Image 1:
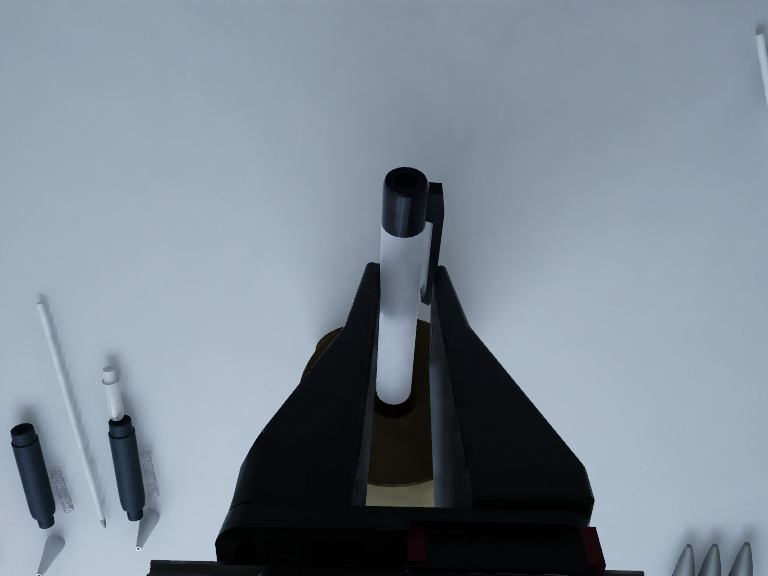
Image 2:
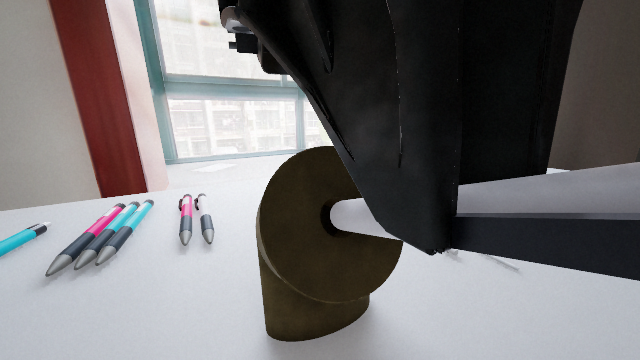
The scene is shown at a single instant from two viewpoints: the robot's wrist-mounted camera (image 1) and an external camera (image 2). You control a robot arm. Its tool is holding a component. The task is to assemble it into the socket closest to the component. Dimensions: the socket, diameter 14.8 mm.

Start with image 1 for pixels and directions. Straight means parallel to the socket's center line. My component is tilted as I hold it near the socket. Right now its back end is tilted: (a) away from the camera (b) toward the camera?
a
